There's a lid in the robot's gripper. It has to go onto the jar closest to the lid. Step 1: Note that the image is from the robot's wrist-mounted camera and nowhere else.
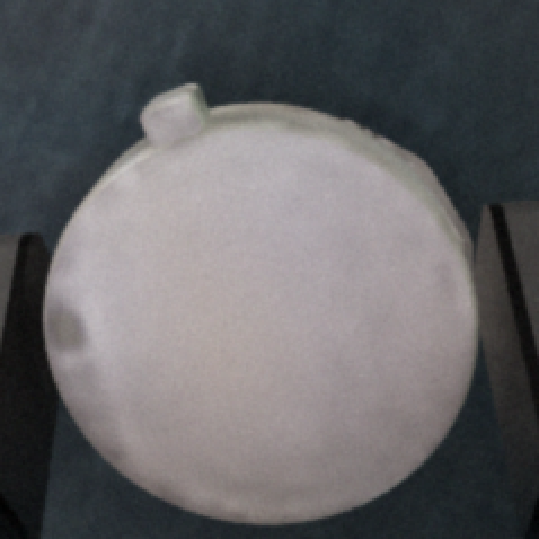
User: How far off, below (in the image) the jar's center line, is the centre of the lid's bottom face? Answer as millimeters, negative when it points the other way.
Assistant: -0.5
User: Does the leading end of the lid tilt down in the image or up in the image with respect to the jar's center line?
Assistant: Up
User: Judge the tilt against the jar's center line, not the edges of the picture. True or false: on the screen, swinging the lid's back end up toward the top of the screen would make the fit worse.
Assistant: False
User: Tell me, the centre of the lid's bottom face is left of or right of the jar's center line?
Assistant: Left
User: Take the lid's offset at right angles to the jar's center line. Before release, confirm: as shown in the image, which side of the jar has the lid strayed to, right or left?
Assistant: Left
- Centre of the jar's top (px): [299, 283]
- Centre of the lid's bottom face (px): [258, 297]
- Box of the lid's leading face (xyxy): [66, 102, 462, 472]
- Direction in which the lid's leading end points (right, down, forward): [0.15, -0.27, 0.95]
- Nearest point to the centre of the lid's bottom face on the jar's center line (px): [300, 302]
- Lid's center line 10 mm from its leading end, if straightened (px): [255, 310]
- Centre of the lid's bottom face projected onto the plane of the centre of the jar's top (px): [262, 278]
